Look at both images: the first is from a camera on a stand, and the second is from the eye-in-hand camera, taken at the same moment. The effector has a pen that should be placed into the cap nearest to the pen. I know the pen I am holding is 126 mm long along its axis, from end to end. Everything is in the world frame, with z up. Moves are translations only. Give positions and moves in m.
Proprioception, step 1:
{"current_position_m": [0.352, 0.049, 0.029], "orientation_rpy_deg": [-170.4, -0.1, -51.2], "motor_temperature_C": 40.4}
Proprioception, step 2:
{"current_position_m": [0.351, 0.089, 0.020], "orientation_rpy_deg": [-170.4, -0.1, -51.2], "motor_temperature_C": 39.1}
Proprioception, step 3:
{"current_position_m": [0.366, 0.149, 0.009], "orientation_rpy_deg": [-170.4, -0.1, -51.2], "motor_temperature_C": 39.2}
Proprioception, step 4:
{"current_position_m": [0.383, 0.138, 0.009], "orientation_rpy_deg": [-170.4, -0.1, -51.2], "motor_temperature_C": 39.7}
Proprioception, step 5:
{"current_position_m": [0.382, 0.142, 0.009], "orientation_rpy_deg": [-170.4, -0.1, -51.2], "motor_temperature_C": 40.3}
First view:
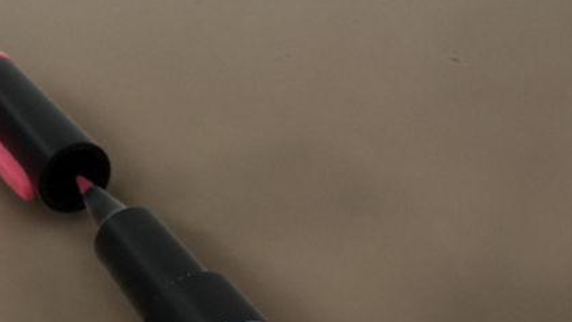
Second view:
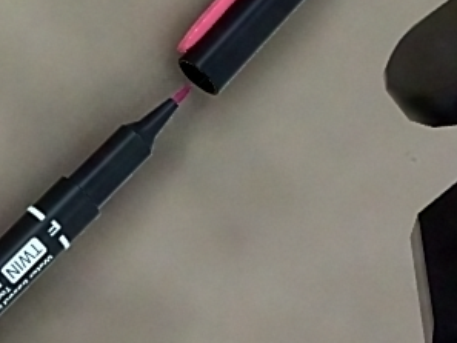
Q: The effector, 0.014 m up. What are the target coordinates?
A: [0.382, 0.142, 0.023]
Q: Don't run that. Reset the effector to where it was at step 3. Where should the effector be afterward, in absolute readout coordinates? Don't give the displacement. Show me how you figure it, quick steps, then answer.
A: Now at [0.382, 0.142, 0.009]
Move by [-0.016, 0.007, 0.000]
x: 0.382 - 0.016 = 0.366
y: 0.142 + 0.007 = 0.149
z: 0.009 + 0.000 = 0.009
=> [0.366, 0.149, 0.009]
